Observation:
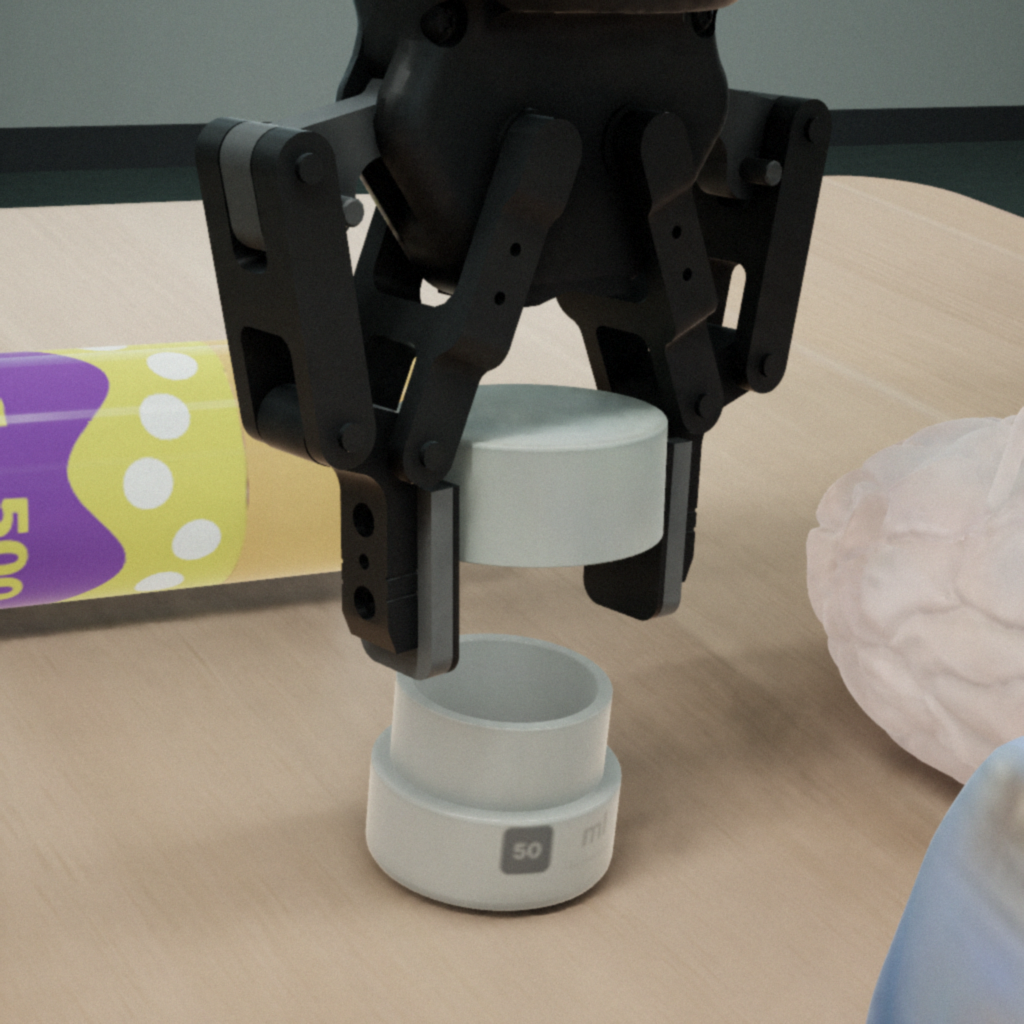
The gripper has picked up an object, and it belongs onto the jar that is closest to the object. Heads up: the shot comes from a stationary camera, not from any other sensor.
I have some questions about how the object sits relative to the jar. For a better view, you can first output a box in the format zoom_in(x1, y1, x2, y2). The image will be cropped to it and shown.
zoom_in(230, 280, 800, 850)
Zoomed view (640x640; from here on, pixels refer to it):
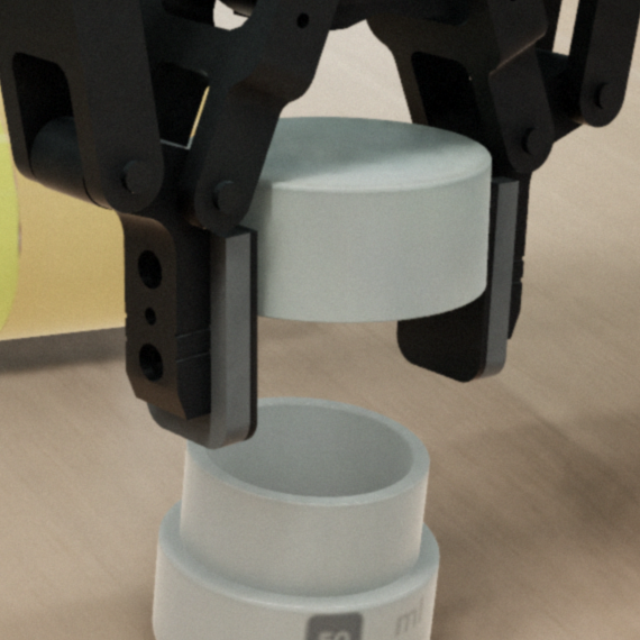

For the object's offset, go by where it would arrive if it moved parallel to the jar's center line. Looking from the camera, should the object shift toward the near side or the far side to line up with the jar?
Far side

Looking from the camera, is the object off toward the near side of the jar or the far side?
Near side

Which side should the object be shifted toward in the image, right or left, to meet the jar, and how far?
Left, 1 mm

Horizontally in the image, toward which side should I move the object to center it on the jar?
The left.

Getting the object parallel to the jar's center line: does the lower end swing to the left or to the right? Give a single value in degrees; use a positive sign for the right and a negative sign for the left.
-4

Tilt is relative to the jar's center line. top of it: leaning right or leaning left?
left

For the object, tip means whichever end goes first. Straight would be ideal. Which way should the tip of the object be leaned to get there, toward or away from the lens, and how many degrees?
Away from the lens, 6°

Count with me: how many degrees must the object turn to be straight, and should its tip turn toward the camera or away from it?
6 degrees, away from the camera.

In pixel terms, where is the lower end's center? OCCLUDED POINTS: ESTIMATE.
x=332, y=278

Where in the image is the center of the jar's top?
x=308, y=447

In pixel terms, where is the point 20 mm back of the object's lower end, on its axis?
x=335, y=166

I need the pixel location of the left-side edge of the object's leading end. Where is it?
x=179, y=273

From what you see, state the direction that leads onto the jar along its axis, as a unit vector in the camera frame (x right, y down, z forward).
[-0.09, 0.93, 0.36]

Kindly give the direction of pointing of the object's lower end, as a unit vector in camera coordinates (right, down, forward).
[-0.02, 0.96, 0.27]

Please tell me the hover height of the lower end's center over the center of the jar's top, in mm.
35 mm

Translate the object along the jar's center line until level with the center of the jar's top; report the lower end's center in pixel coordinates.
x=314, y=459
